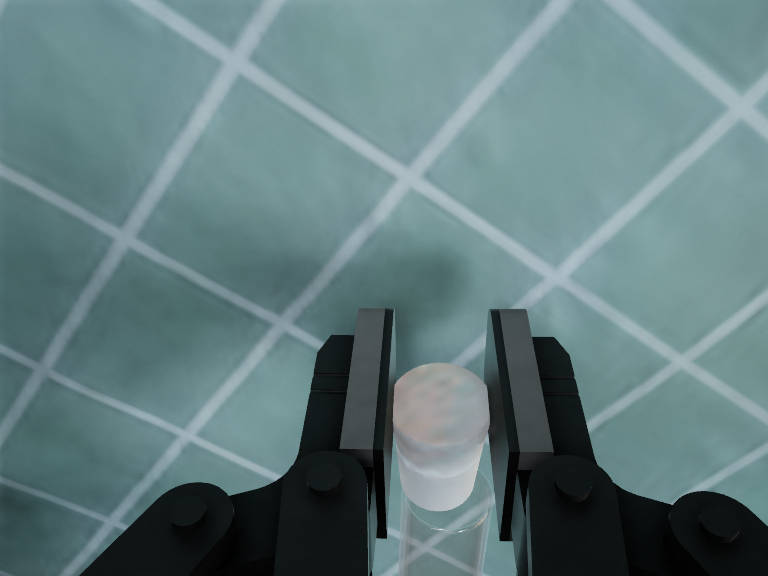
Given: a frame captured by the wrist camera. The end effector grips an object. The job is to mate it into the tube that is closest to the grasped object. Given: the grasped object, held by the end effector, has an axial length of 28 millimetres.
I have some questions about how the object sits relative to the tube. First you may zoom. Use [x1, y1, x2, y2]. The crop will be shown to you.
[320, 336, 560, 576]
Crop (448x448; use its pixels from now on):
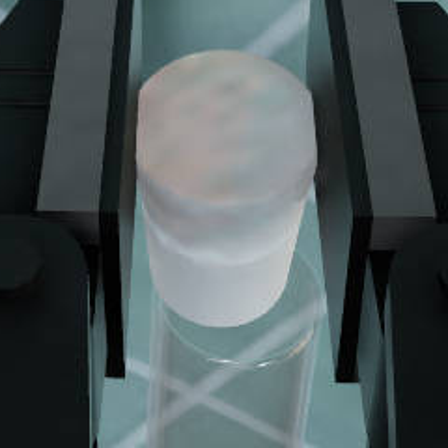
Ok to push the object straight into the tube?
Not yet. Swing the object's back end 8° away from the camera, pivoting on its leading end. Move the object 2.4 mm right and 1.6 mm toward the camera. Then push it straight in.
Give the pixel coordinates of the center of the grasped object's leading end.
[218, 267]
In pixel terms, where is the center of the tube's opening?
[237, 292]
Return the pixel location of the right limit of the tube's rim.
[316, 301]
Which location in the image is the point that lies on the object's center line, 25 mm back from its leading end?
[225, 140]
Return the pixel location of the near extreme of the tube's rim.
[232, 359]
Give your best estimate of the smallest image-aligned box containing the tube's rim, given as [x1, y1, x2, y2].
[159, 231, 316, 359]
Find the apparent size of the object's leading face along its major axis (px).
139 px
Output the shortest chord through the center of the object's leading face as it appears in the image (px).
121 px
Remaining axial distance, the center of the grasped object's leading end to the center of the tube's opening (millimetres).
2.2 mm
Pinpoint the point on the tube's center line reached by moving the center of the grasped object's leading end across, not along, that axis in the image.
[239, 280]
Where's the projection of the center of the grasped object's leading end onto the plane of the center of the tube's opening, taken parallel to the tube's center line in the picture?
[217, 279]
